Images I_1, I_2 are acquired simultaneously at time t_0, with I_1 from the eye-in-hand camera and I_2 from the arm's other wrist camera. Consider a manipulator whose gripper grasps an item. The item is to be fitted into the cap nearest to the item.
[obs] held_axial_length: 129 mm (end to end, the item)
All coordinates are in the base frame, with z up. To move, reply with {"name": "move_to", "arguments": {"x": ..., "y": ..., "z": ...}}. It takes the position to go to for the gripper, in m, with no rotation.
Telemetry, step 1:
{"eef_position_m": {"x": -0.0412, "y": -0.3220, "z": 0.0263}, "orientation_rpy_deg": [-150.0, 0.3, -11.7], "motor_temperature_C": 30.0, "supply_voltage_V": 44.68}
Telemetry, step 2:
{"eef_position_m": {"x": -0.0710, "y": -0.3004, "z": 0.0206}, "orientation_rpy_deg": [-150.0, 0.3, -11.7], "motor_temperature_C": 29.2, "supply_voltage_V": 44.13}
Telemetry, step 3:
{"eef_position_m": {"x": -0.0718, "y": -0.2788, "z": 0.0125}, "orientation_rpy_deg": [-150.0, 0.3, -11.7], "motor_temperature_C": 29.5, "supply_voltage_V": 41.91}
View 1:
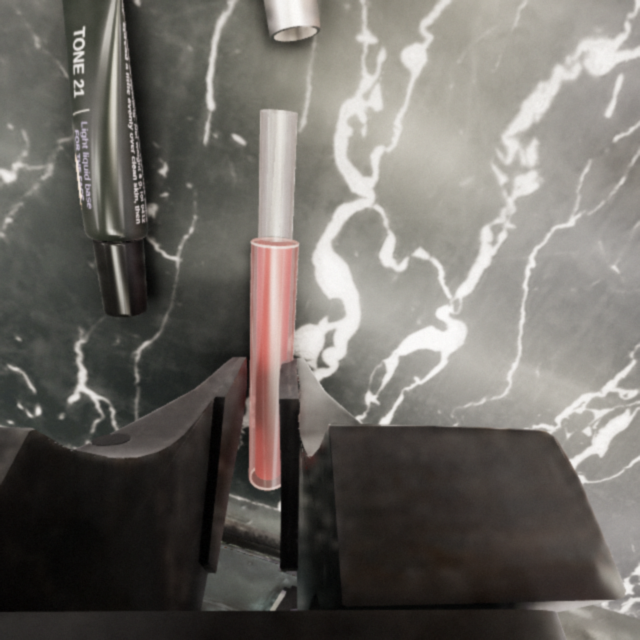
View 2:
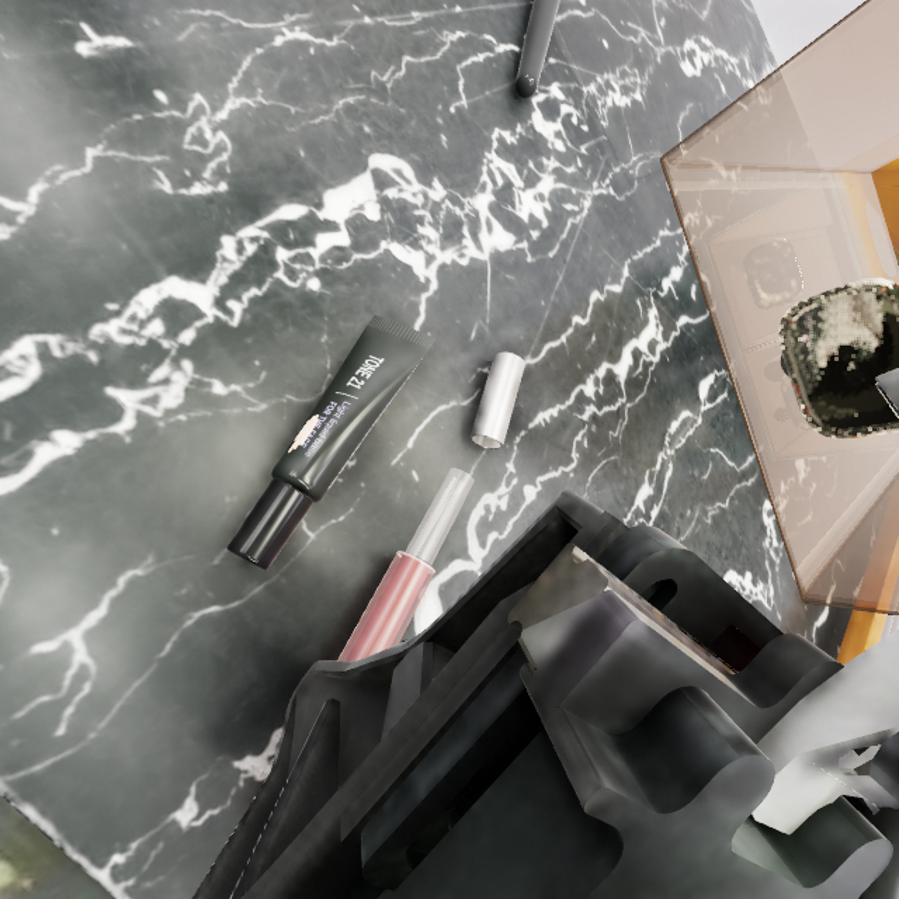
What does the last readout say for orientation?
[-150.0, 0.3, -11.7]
